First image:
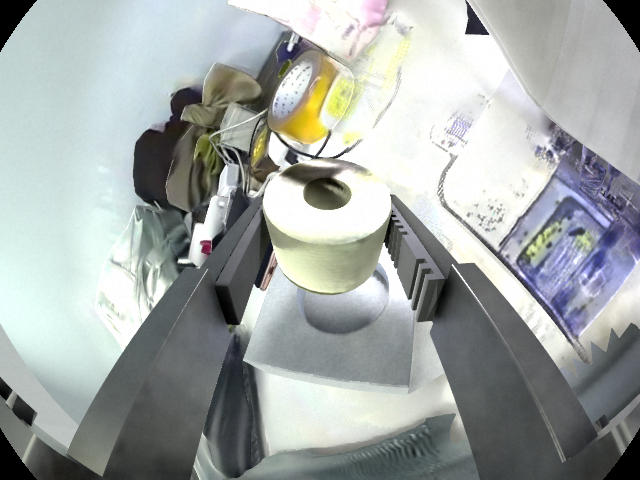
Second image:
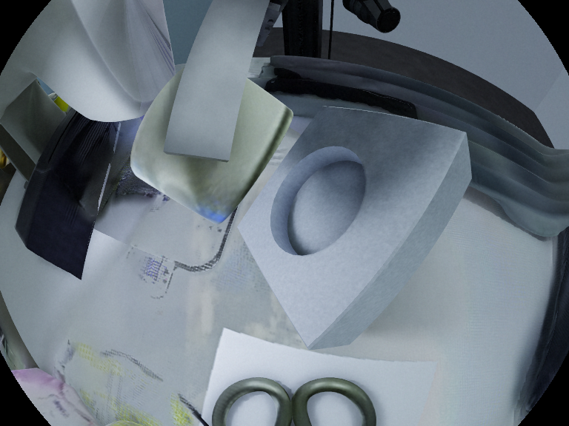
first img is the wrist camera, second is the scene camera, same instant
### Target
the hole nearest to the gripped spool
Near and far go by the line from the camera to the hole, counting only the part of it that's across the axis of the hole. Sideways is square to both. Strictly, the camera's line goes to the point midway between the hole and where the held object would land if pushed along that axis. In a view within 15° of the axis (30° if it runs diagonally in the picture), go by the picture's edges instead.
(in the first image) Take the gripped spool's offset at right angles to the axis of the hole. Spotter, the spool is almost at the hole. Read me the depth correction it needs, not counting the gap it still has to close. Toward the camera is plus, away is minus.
+2.6 mm

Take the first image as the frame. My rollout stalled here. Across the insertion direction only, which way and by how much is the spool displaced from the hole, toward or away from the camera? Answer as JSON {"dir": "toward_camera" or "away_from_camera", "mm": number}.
{"dir": "away_from_camera", "mm": 2.6}

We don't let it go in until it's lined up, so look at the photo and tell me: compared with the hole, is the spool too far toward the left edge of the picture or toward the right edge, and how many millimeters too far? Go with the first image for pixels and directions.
Toward the right edge, 1.3 mm

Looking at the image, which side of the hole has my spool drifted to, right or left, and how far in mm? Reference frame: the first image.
Right, 1.3 mm

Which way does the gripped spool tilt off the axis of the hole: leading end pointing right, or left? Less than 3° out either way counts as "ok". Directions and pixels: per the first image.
left

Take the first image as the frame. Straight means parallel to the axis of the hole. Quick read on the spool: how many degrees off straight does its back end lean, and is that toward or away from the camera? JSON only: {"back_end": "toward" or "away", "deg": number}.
{"back_end": "toward", "deg": 8}

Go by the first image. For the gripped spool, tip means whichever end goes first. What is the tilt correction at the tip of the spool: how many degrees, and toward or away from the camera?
8° toward the camera

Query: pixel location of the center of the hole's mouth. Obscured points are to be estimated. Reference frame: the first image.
x=341, y=288

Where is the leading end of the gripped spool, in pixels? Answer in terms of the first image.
x=327, y=249

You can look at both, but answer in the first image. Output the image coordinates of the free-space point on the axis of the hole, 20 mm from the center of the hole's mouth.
x=330, y=265

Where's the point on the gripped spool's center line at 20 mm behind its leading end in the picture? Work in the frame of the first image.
x=327, y=214

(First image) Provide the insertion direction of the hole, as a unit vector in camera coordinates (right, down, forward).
[0.28, 0.65, 0.71]

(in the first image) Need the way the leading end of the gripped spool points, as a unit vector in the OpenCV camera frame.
[0.02, 0.63, 0.78]

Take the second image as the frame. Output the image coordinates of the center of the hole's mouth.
x=311, y=196

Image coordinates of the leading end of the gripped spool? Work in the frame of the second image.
x=252, y=166

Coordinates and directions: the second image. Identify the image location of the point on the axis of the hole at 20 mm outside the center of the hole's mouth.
x=273, y=169

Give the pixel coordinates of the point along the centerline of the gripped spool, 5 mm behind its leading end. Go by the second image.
x=239, y=157

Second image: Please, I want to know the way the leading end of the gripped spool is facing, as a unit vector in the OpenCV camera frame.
[0.79, 0.50, 0.37]

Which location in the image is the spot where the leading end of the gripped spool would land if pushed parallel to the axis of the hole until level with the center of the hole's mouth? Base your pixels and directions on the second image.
x=307, y=202

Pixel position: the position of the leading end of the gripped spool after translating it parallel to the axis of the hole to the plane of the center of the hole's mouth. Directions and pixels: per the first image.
x=342, y=283

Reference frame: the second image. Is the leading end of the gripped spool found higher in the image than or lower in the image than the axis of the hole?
lower

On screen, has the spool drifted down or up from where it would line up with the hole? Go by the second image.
Down
